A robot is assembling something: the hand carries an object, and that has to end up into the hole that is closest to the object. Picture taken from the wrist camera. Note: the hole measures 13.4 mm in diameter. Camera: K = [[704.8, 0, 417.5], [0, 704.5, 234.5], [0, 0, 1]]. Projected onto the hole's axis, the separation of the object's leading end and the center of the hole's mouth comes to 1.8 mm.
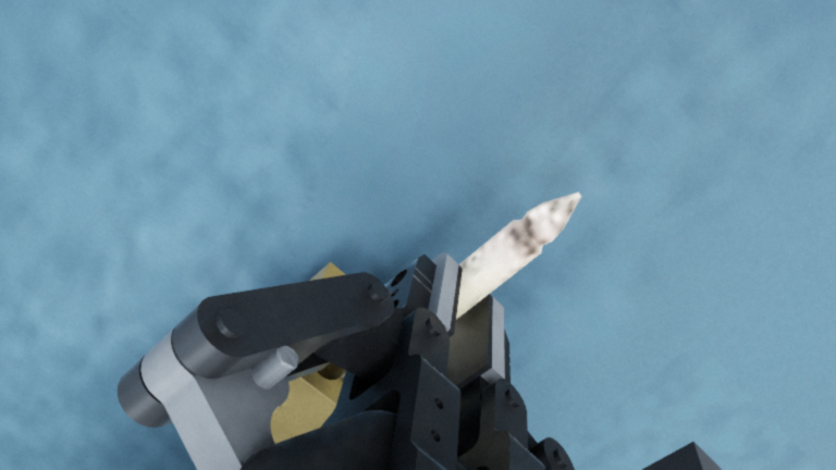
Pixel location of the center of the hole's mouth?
(327, 361)

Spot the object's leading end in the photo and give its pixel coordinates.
(346, 381)

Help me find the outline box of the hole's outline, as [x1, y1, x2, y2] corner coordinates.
[310, 343, 343, 379]

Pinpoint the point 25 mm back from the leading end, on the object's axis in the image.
(400, 338)

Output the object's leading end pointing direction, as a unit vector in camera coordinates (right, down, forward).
[-0.71, 0.61, 0.34]

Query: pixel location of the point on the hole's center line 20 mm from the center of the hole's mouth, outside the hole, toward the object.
(364, 332)

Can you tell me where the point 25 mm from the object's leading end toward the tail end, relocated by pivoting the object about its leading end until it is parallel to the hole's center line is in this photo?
(395, 346)

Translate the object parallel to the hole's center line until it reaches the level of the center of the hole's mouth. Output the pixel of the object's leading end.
(343, 383)

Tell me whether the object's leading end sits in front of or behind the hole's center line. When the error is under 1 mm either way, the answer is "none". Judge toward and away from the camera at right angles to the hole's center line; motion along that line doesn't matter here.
none

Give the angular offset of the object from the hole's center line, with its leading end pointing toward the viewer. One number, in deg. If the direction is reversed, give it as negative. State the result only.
11

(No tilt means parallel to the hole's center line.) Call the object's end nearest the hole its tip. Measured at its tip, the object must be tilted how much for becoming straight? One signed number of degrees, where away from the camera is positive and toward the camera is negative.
+11°

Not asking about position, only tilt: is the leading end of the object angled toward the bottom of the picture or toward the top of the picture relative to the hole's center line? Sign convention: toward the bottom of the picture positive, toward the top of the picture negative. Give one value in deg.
2
